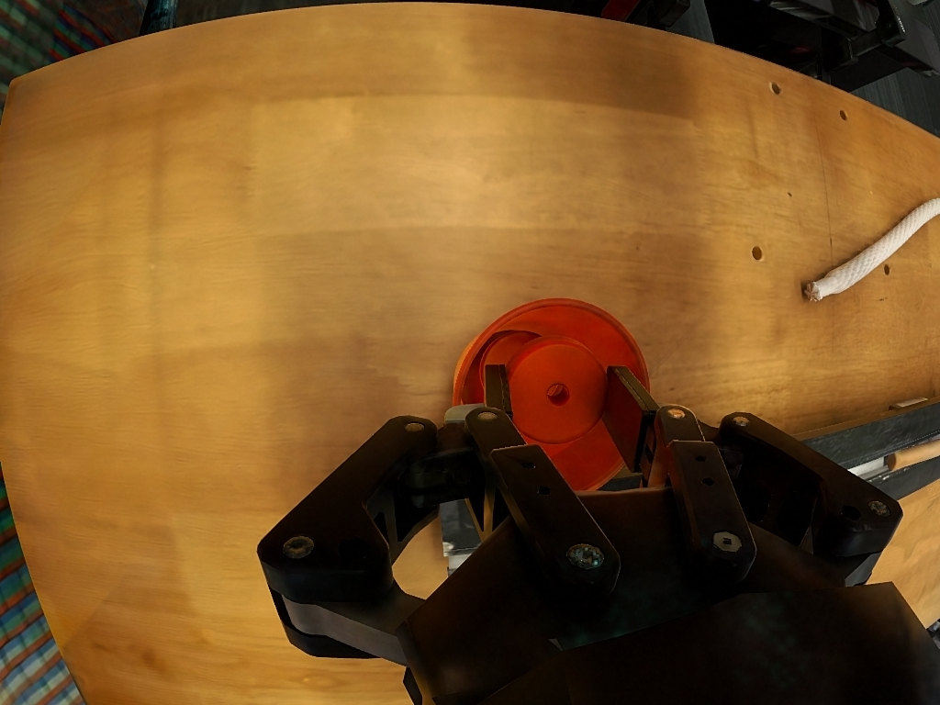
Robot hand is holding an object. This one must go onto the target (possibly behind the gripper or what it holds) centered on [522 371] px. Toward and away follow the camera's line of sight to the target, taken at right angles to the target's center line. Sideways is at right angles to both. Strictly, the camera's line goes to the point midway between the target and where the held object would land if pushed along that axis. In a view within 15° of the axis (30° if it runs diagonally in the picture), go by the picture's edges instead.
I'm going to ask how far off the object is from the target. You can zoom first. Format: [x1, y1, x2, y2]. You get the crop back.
[430, 290, 630, 490]
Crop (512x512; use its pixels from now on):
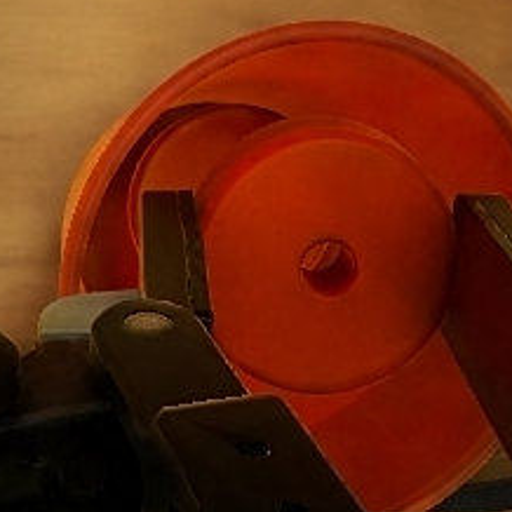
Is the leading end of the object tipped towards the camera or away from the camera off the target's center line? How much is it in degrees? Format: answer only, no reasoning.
3° away
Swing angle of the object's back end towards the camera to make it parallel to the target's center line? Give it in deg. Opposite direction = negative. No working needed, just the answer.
-3
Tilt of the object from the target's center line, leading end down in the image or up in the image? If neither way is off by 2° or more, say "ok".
Up
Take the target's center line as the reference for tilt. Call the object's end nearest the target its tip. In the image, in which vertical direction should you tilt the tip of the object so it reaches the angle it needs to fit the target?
Down
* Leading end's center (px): (314, 245)
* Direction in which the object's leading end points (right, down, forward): [-0.01, -0.18, 0.98]
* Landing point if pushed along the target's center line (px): (241, 210)
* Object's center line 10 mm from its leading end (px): (327, 264)
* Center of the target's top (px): (237, 207)
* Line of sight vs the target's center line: 15°
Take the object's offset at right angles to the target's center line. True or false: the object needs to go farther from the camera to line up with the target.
False
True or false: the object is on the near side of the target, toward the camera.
False
